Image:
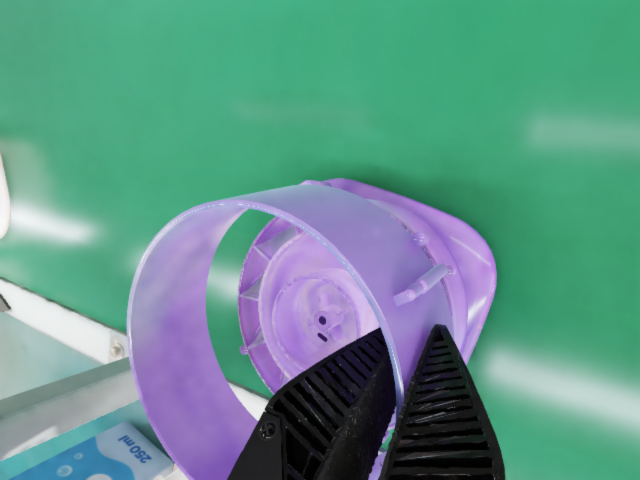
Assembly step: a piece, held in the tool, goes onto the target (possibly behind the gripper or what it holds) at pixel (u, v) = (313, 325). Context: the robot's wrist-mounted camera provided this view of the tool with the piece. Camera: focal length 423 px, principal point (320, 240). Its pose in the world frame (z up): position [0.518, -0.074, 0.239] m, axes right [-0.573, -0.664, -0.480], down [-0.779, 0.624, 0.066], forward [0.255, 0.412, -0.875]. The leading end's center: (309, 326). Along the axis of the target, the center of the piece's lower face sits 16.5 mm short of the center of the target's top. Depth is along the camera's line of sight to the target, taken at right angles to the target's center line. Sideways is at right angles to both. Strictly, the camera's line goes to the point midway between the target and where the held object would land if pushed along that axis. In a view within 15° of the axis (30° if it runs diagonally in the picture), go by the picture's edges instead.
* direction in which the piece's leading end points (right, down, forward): [0.48, -0.12, 0.87]
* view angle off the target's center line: 33°
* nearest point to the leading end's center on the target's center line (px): (295, 333)
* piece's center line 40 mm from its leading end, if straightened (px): (254, 353)
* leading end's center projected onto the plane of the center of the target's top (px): (326, 318)

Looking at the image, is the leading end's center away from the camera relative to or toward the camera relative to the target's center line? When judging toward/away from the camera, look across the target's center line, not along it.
toward

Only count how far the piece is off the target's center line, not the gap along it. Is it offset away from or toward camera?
Toward

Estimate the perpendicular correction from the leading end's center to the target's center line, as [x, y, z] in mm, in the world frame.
[1.5, 8.3, 0.0]

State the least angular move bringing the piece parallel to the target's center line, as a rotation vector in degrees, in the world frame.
[2, 2, 0]

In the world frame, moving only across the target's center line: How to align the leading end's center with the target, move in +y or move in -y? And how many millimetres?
+y, 8.3 mm
